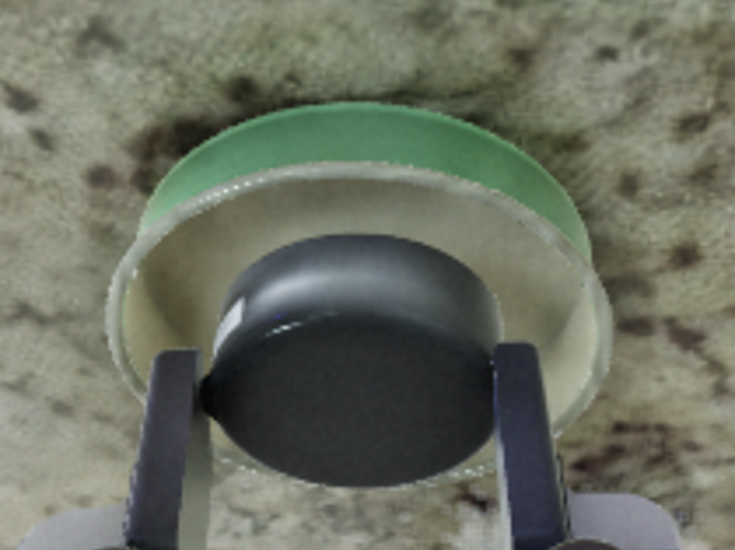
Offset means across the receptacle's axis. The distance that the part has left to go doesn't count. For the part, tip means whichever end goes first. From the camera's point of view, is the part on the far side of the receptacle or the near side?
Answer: The near side
